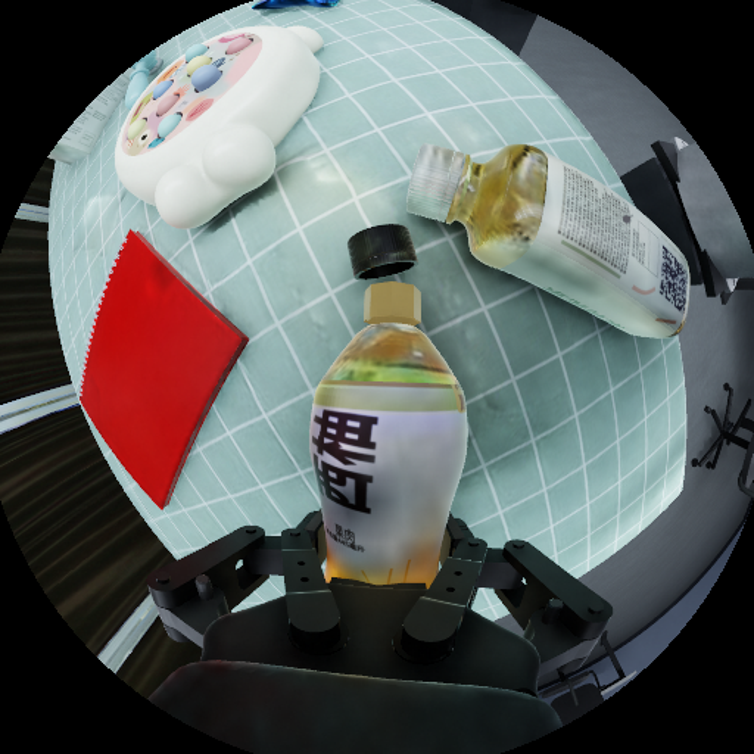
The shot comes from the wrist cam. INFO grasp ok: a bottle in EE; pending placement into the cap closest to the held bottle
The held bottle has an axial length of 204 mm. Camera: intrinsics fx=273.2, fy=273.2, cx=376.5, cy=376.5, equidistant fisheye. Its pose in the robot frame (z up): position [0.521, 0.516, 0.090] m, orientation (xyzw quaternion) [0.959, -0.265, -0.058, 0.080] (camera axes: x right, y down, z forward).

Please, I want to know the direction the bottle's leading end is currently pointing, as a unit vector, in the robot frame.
[0.52, 0.83, -0.21]
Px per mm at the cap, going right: 2.1
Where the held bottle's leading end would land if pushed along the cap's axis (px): [387, 269]
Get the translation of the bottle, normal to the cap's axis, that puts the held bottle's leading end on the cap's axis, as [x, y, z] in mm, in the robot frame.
[-0.5, 0.1, -2.6]
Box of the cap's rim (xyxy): [358, 261, 414, 279]
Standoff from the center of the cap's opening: 10.7 mm
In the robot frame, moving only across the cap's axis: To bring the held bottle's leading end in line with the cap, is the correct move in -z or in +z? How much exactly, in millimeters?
Hard to tell from this view: somewhere between 12.0 mm -z and 2.0 mm +z. I'd look again from closer, or from another side.
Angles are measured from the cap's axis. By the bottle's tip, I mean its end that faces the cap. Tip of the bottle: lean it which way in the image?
Left
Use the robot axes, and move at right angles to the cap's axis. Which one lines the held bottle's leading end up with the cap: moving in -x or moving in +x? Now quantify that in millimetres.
-x, 0.5 mm
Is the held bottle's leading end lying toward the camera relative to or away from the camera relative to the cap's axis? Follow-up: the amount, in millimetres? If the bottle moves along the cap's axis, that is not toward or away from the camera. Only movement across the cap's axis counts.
Can't tell exactly from this view: probably between 10.0 mm toward and 4.0 mm away. A closer look or another angle would help.
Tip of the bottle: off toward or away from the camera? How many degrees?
Away, 12°
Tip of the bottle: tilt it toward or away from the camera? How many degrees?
Toward, 12°
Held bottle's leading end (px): [392, 291]
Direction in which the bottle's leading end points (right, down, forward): [0.03, -1.00, 0.03]
